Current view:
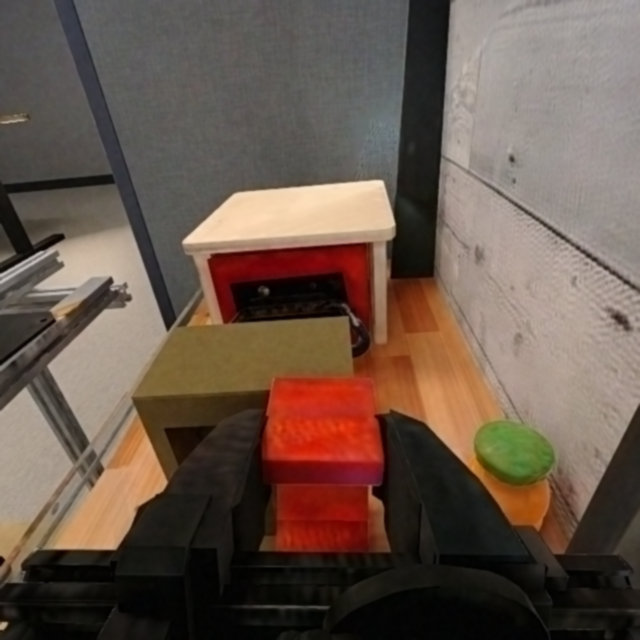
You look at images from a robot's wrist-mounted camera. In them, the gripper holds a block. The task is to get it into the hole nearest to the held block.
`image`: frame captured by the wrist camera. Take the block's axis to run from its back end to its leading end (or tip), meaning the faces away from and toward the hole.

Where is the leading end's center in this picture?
(323,448)
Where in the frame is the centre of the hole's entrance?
(227,487)
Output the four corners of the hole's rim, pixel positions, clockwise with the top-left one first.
(163,428), (253,423), (280,535), (207,537)
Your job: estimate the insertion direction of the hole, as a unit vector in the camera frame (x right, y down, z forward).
[0.02, -0.51, 0.86]
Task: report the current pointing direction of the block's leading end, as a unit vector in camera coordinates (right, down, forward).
[0.02, -0.52, 0.86]
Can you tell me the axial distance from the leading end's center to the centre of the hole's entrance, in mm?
1
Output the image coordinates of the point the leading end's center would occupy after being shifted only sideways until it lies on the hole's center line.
(227,490)
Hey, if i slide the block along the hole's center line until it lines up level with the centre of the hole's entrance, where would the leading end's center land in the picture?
(323,445)
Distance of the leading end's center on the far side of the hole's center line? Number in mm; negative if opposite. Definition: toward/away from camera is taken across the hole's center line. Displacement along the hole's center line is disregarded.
-27
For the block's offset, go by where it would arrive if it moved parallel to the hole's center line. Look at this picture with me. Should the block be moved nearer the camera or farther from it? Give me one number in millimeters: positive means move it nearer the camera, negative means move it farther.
-27 mm
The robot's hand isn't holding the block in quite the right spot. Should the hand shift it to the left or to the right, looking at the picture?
It should shift it to the left.
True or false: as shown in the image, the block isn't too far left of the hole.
True
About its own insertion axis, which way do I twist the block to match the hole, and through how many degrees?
Counterclockwise, through 4 degrees.
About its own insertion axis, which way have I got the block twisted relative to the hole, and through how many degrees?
Clockwise, through 4 degrees.
